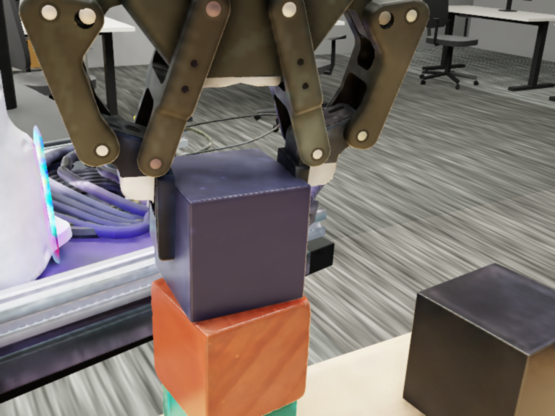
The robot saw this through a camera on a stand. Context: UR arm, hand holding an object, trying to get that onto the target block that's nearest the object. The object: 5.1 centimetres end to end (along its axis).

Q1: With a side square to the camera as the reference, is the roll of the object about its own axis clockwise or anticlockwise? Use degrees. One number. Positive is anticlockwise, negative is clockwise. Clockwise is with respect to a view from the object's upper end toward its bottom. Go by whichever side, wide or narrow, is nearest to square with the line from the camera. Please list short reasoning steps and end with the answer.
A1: Across its bottom, its midline runs from x=171, y=292 to x=277, y=271
Square to the camera, that would run from x=168, y=281 to x=283, y=282
So it's rolled about 23° anticlockwise
Final answer: 23

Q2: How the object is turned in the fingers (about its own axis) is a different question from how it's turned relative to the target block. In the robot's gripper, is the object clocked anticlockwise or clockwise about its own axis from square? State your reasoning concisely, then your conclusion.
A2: Across its bottom, its midline runs from x=171, y=292 to x=277, y=271
Square in the fingers, that would run from x=169, y=289 to x=280, y=274
So it's rolled about 7° anticlockwise
Final answer: Anticlockwise

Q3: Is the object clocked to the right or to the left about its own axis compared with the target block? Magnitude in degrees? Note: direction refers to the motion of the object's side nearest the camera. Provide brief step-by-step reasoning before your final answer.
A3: Across its bottom, its midline runs from x=171, y=292 to x=277, y=271
Matched to the target block, that would run from x=174, y=297 to x=273, y=267
So it's rolled about 9° to the left
Final answer: Left, 9°

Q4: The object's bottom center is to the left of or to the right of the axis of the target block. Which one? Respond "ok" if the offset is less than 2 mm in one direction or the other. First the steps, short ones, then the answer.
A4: Bottom at x=226, y=281, target block at x=229, y=289
Gap along the axis ≈ 0.9 mm
Pushed straight on, it lands at x=226, y=283
Its miss has a component of 2.9 px to the left
Scale that way ≈ 2.35 px/mm
Offset = 2.9 / 2.35 = 1.2 mm
Final answer: ok

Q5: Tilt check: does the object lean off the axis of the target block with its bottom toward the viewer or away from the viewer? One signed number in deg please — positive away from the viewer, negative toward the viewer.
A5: 1

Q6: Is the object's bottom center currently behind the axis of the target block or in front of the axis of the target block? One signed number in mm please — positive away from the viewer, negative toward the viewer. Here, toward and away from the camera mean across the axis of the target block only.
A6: 5.0

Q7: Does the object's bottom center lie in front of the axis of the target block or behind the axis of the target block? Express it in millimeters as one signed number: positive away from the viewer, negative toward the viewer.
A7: 5.0
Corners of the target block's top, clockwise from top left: x=150, y=279, x=245, y=253, x=312, y=299, x=208, y=336
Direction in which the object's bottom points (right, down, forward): [-0.05, 0.92, 0.39]
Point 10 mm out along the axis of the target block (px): x=229, y=268
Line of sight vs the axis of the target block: 60°
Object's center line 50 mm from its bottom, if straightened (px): x=226, y=171
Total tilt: 1°
